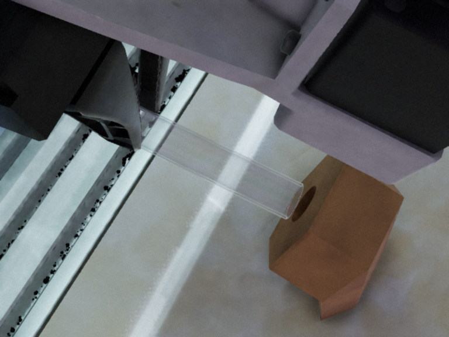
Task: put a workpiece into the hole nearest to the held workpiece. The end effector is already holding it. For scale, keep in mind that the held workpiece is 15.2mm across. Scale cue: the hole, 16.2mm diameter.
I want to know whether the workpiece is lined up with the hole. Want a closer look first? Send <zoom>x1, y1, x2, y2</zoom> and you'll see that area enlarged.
<zoom>170, 100, 360, 290</zoom>
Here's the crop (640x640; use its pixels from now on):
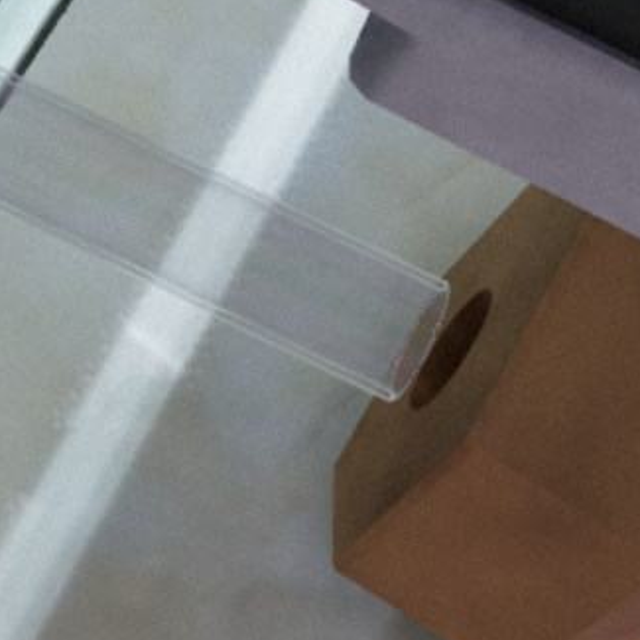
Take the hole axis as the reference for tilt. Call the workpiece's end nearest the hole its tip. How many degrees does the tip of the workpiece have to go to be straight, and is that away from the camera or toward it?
2°, away from the camera
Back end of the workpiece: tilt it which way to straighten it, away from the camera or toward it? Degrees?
Toward the camera, 2°
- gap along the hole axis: 2.9 mm
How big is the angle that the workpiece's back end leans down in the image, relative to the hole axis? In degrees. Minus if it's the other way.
+7
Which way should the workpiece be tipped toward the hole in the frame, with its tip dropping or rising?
dropping
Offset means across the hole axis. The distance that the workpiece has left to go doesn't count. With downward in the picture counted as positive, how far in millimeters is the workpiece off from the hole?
+1.2 mm
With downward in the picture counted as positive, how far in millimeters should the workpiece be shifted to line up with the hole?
-1.2 mm
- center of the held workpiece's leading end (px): (418, 342)
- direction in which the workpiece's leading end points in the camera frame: [0.90, 0.44, 0.03]
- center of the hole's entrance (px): (450, 349)
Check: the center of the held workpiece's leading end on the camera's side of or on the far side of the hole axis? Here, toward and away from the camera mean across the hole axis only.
far side
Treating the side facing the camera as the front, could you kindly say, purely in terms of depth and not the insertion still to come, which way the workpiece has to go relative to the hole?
Toward the front
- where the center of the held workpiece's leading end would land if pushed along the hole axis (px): (439, 355)
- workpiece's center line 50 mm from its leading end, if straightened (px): (48, 106)
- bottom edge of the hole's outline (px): (411, 409)
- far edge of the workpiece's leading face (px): (409, 335)
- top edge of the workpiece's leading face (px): (448, 282)
